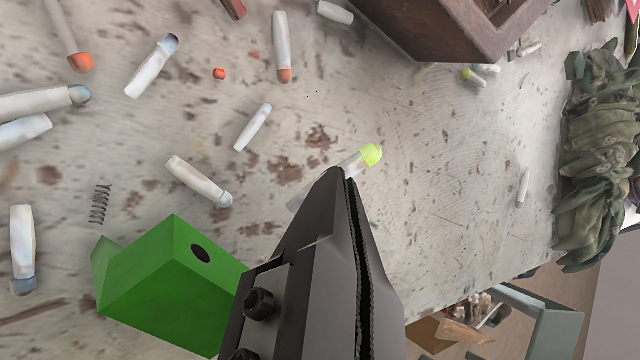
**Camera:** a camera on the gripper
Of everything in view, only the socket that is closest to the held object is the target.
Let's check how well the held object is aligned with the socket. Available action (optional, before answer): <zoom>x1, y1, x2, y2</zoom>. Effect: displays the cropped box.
<zoom>180, 90, 430, 340</zoom>
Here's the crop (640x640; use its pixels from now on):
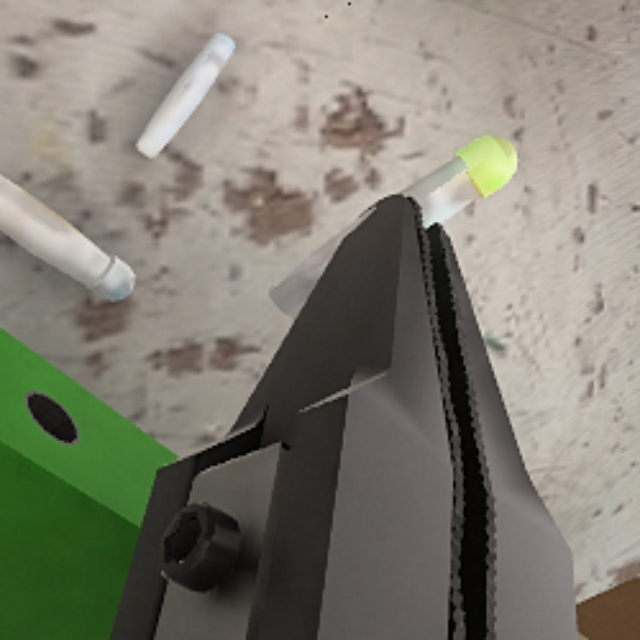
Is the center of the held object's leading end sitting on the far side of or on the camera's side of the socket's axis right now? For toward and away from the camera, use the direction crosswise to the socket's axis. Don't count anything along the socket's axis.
Far side
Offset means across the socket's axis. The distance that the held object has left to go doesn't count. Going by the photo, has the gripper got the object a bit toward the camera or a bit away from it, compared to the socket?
A bit away from the camera, 2.6 mm.
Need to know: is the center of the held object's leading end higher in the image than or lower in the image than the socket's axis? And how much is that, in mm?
4.4 mm lower
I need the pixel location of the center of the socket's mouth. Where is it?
(52, 418)
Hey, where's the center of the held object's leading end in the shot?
(279, 306)
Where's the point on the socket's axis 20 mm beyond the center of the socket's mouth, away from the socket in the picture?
(201, 311)
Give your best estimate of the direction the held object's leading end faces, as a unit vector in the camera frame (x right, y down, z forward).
[-0.82, 0.57, 0.10]
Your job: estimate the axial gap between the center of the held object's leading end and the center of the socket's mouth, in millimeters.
26.6
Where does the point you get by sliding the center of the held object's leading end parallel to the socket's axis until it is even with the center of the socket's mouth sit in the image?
(85, 444)
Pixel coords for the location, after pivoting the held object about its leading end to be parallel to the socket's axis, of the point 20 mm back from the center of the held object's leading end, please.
(430, 197)
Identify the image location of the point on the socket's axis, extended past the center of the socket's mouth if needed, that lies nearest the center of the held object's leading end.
(251, 275)
